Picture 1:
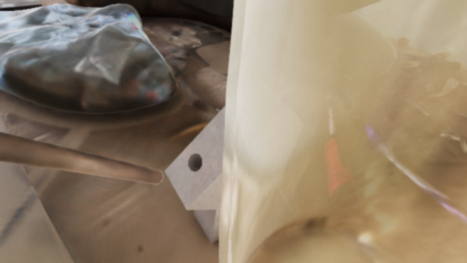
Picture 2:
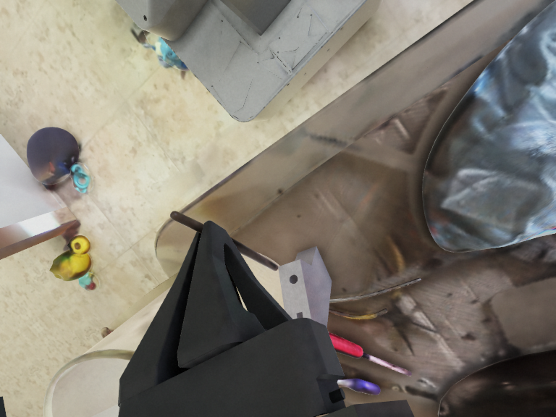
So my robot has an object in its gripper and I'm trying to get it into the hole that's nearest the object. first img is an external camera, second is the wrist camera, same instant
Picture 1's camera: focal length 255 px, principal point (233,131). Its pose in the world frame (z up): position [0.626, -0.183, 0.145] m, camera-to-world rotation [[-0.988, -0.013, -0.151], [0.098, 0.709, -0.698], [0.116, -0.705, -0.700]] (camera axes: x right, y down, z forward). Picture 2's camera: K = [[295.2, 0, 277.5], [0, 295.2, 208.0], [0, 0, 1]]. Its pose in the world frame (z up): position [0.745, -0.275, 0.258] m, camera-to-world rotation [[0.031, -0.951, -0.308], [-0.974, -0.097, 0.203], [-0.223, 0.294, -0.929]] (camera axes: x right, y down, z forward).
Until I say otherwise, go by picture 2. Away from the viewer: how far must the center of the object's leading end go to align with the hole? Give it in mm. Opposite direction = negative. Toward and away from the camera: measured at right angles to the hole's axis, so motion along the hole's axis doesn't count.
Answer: -7.3
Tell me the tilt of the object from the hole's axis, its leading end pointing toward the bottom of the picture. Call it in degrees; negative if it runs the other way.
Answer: 1.2
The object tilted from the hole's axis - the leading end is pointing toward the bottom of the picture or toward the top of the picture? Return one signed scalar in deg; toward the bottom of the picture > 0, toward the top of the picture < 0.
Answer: 1.2
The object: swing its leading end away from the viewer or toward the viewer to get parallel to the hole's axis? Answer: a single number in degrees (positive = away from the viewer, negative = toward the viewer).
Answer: -1.1
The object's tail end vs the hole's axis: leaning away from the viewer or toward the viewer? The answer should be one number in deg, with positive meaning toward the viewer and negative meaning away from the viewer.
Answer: 1.1
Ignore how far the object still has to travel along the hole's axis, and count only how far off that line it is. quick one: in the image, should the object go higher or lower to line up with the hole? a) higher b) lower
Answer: b
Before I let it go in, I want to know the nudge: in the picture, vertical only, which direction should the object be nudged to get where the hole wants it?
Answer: Down
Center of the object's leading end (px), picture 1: (161,177)
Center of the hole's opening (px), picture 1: (195,162)
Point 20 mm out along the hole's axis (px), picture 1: (158,153)
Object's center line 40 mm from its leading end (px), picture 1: (19,154)
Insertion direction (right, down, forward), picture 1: [0.47, 0.25, 0.85]
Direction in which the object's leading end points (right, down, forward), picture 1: [0.49, 0.27, 0.83]
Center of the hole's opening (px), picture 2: (293,279)
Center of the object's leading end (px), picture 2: (276,268)
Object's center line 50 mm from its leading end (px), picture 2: (236,247)
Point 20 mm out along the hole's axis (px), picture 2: (280,273)
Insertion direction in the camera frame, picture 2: [0.50, 0.39, 0.77]
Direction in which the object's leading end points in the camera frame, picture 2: [0.47, 0.41, 0.78]
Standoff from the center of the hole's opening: 16.1 mm
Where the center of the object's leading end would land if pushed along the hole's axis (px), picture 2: (287,273)
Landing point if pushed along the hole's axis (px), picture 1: (190,181)
